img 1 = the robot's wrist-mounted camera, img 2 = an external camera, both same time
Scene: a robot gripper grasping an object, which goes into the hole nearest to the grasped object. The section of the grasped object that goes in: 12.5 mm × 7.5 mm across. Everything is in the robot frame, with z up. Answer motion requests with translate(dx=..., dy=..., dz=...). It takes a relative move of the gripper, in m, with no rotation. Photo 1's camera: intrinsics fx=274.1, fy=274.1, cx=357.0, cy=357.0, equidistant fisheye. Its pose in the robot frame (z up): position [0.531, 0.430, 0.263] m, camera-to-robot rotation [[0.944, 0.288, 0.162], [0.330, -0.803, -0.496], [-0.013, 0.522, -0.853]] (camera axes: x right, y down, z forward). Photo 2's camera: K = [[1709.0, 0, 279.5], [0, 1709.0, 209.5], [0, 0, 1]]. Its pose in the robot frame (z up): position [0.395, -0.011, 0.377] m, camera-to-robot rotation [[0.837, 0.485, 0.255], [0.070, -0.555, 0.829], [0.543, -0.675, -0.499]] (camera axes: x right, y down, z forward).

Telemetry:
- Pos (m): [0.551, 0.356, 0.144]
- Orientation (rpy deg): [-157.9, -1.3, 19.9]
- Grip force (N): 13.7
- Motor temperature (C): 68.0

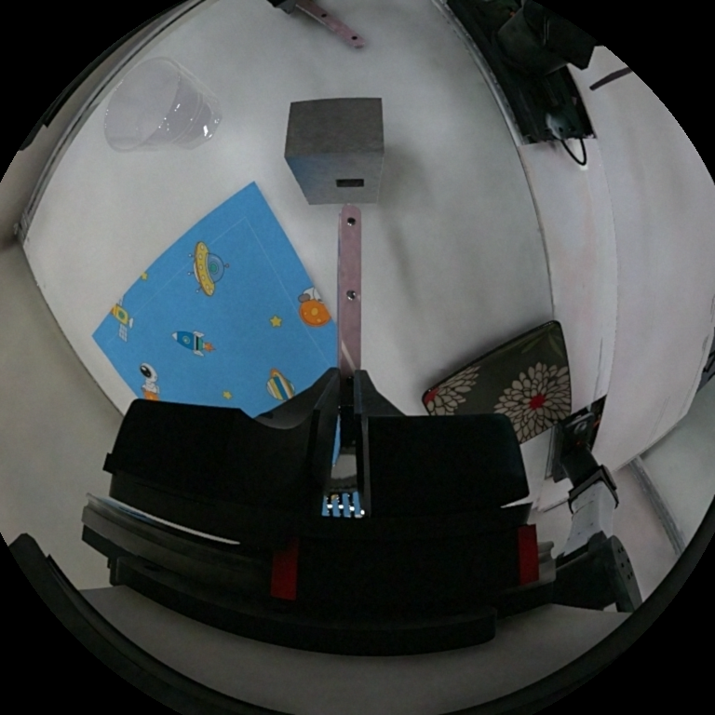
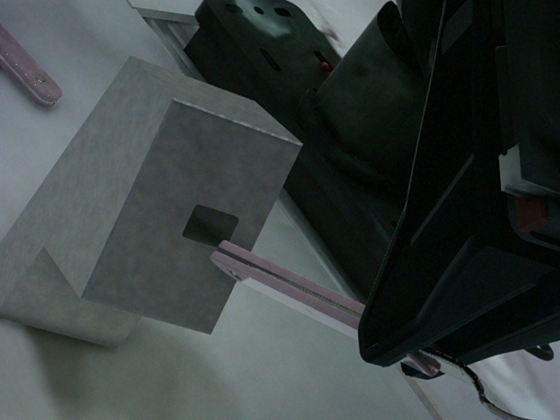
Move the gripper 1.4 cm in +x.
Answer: translate(dx=0.014, dy=0.000, dz=0.000)
